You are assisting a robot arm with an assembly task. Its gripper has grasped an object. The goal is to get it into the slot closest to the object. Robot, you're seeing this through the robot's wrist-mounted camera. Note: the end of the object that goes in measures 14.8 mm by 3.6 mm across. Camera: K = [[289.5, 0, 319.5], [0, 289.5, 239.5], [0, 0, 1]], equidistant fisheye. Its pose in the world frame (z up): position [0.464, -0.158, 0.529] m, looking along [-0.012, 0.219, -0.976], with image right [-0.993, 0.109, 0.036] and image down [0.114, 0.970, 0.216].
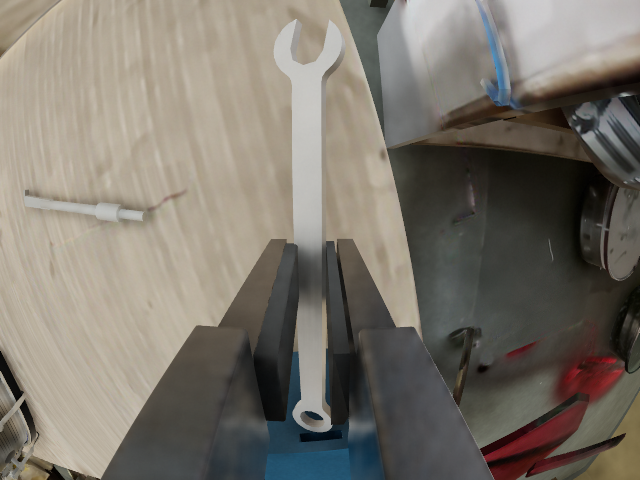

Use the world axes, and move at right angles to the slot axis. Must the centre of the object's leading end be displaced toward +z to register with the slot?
Yes

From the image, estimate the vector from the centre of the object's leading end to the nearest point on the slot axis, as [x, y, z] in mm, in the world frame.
[-2.0, 0.0, 3.4]

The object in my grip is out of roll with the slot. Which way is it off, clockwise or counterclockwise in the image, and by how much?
Clockwise, by 21°.

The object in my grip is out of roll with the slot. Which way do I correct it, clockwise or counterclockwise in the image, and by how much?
Counterclockwise, by 21°.

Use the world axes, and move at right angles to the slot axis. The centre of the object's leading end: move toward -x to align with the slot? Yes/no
Yes

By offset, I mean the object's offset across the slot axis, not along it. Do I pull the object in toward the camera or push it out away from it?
Pull it in toward the camera, 3.6 mm.

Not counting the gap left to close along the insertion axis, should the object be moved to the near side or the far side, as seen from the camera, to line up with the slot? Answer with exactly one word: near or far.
near

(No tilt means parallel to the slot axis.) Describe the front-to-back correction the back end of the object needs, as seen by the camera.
Leaning away from the camera

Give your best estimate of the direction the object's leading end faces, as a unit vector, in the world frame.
[0.10, 0.99, -0.05]

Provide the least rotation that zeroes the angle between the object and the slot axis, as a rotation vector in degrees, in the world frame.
[3, 0, 6]

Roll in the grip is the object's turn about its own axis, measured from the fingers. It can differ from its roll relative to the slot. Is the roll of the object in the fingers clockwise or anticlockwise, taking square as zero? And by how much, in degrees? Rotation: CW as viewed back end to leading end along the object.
Clockwise, 19°

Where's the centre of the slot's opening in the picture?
[320, 436]

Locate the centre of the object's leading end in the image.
[314, 427]

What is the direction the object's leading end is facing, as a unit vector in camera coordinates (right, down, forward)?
[0.01, 0.96, 0.27]

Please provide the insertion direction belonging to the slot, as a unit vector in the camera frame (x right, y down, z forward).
[0.11, 0.97, 0.22]

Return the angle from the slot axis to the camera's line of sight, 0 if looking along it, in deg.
39°

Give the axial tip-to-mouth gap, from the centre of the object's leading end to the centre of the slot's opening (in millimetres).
1.4 mm

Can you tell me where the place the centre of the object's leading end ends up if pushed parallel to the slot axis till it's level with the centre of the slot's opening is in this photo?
[314, 430]
